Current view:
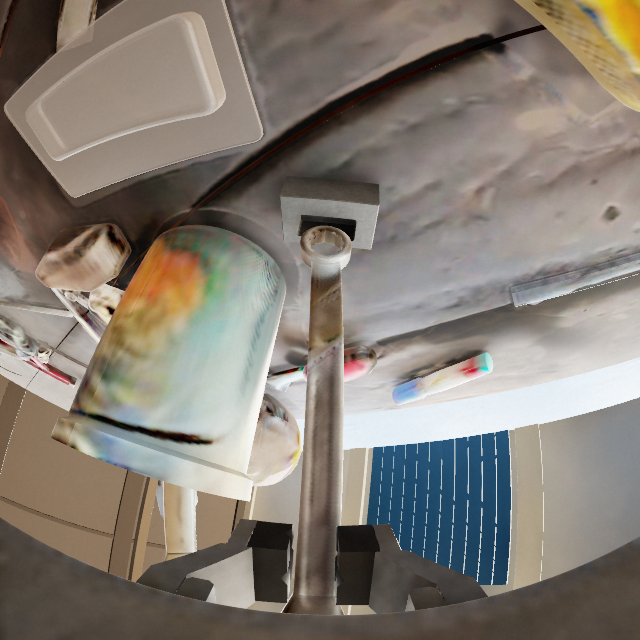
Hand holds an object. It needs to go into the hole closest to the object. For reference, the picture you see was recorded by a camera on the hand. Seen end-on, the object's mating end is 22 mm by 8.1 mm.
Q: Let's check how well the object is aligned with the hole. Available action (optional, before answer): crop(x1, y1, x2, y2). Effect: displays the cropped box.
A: crop(220, 180, 450, 410)
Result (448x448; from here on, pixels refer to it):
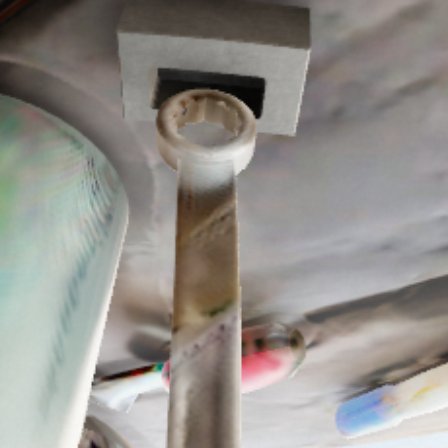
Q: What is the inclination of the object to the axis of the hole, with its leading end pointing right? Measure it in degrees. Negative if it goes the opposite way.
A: -5
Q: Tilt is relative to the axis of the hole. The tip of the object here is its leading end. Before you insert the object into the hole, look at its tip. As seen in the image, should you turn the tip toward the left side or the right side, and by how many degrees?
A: The right side, 5 degrees
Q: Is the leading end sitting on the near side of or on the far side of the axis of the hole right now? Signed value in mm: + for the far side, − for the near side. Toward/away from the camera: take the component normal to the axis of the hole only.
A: -0.5
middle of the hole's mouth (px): (206, 93)
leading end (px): (205, 100)
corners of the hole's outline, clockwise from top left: (148, 66), (266, 77), (261, 120), (150, 109)
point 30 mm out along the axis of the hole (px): (190, 188)
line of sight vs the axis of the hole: 41 degrees
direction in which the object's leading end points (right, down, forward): [0.03, -0.84, 0.54]
